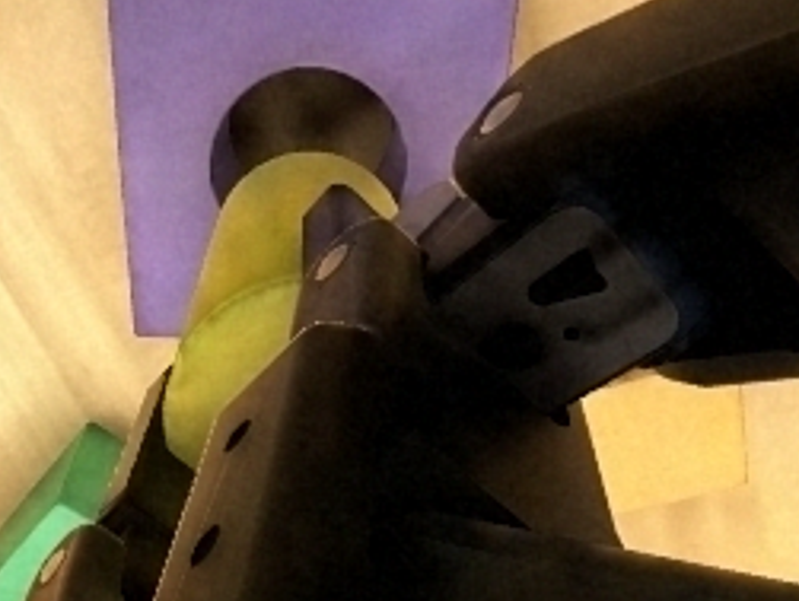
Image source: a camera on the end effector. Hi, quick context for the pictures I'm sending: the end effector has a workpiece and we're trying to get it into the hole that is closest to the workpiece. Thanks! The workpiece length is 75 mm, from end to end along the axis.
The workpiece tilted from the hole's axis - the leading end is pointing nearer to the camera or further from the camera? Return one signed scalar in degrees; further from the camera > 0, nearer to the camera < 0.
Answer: 4

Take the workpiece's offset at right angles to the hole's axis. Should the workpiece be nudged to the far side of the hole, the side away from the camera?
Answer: No

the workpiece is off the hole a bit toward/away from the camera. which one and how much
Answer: away, 14.1 mm

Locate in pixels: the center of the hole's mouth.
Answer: [308, 169]

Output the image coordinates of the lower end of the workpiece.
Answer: [309, 247]

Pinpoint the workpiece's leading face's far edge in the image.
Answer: [312, 335]

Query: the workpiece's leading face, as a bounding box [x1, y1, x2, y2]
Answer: [215, 151, 404, 334]

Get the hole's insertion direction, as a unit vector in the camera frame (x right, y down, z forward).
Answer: [0.01, -0.48, 0.88]

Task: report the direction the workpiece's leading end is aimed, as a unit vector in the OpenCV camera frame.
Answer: [0.02, -0.42, 0.91]

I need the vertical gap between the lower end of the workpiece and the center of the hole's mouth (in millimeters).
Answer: 5.6 mm

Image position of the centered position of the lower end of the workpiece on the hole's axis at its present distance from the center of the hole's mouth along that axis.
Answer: [308, 178]

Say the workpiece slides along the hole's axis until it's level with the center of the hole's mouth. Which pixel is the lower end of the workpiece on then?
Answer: [309, 237]
